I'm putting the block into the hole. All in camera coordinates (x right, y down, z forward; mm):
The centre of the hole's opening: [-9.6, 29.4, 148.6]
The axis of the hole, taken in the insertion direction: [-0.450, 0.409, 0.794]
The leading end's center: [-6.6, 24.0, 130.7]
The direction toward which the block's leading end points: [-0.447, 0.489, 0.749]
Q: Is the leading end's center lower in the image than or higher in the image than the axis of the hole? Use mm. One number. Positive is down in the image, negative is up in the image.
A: 3.4
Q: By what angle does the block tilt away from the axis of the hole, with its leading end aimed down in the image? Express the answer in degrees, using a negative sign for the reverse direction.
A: 5.3
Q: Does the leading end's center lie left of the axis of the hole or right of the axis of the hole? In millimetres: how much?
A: 5.7 mm left
